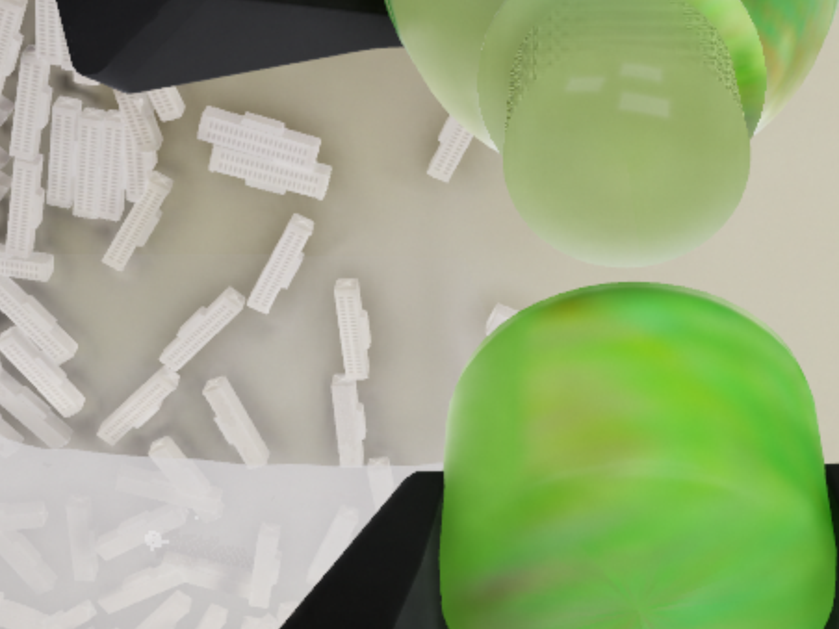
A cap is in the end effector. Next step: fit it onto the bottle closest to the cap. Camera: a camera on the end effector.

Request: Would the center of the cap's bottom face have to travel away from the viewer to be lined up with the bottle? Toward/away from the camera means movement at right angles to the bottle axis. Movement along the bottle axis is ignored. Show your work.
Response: Leading end at (631, 418), bottle at (627, 163)
Gap along the axis ≈ 29.7 mm
Pushed straight on, it lands at (624, 233)
Its miss has a component of 70.6 px away from the viewer
Scale that way ≈ 8.8 px/mm
Offset = 70.6 / 8.8 = 8.0 mm
So: No
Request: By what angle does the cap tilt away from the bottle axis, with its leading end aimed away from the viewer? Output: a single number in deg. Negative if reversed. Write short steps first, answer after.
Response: Leading end at (631, 418)
10 mm back along its center line: (634, 511)
If it were straight, that would be at (634, 500)
The difference has a component of 12.1 px away from the viewer
At about 9.97 px/mm, that's 12.1 / 9.97 = 1.2 mm
Its rear end leans asin(1.2 / 10) = 7° that way, so its leading end points toward the viewer
So: -7
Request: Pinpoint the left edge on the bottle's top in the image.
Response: (501, 168)
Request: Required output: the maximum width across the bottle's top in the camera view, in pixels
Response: 248 px
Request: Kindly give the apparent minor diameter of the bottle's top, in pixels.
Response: 218 px
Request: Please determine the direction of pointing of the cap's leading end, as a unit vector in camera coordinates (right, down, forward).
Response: [-0.02, -0.59, 0.80]
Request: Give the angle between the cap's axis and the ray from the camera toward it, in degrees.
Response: 45°
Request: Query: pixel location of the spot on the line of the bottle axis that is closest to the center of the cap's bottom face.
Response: (634, 338)
